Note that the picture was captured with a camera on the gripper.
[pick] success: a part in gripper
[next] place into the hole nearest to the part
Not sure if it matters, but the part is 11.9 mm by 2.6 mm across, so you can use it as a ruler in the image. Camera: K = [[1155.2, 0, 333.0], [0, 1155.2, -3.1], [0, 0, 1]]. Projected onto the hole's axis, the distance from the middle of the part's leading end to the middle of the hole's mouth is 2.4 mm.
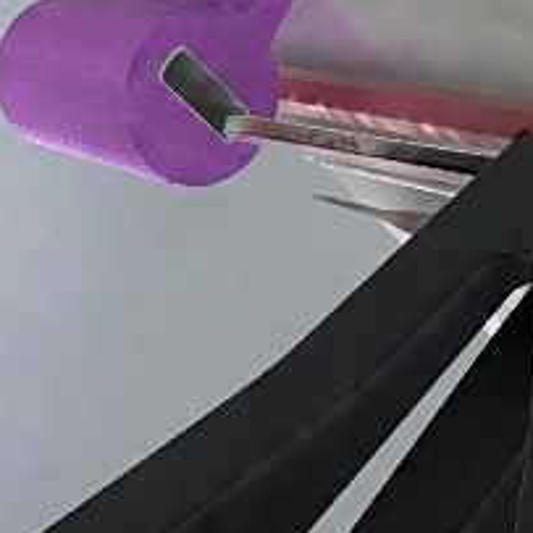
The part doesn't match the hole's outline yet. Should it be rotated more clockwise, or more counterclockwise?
It should be rotated more clockwise.
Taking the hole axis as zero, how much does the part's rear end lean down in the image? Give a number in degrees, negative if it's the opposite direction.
-1
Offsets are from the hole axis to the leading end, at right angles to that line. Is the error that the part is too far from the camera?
Yes
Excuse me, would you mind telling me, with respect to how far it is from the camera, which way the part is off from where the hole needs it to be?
Too far from the camera
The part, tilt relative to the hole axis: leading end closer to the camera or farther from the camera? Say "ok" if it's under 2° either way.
Closer
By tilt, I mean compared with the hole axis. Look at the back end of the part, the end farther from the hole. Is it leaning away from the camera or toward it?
Away
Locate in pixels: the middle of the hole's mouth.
(205, 95)
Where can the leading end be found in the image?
(233, 128)
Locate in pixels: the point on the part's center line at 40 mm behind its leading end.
(469, 169)
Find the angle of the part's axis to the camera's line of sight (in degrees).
41°
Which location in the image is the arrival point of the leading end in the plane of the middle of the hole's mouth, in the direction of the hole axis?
(224, 126)
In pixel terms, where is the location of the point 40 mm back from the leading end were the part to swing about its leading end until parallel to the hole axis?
(441, 172)
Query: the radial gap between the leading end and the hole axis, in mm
5.4 mm
